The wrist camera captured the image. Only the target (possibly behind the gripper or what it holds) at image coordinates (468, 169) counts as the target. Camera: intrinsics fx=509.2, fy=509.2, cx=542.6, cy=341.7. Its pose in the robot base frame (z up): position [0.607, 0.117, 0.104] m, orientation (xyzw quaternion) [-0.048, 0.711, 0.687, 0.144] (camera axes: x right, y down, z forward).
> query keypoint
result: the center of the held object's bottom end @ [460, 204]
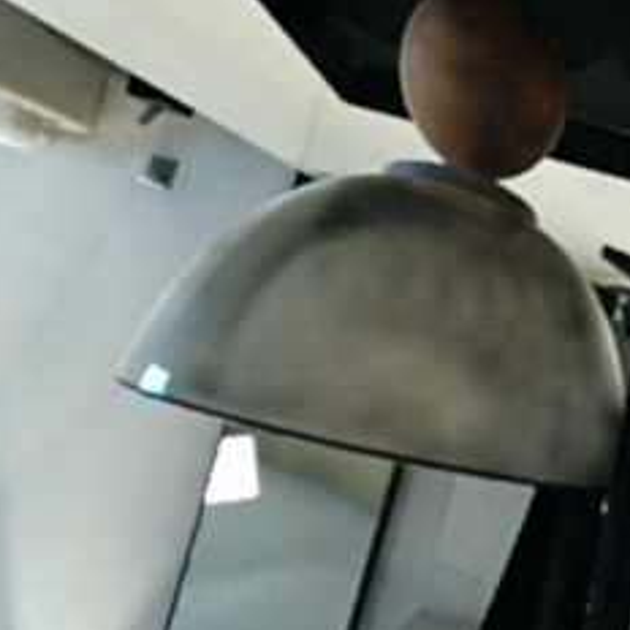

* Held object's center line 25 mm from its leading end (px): [436, 289]
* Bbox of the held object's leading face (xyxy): [378, 159, 539, 238]
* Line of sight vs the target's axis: 74°
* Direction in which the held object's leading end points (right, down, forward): [0.23, -0.96, 0.15]
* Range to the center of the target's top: 15.0 cm
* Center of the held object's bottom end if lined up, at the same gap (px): [458, 203]
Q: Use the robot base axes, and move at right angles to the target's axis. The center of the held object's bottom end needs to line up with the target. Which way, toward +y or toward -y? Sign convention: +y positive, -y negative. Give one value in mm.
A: -0.4
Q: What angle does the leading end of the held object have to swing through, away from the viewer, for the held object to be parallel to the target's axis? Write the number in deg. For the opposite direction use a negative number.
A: -8
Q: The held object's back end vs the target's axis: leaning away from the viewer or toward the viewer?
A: Toward
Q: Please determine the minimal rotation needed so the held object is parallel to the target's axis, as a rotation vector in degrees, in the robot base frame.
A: [-8, 3, 0]
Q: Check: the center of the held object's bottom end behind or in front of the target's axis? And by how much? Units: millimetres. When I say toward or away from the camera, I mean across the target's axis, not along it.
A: Unclear from this view: somewhere between 5.0 mm in front and 6.0 mm behind. I'd look again from closer, or from another side.
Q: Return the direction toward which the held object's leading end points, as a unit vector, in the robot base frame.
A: [0.06, 0.13, -0.99]
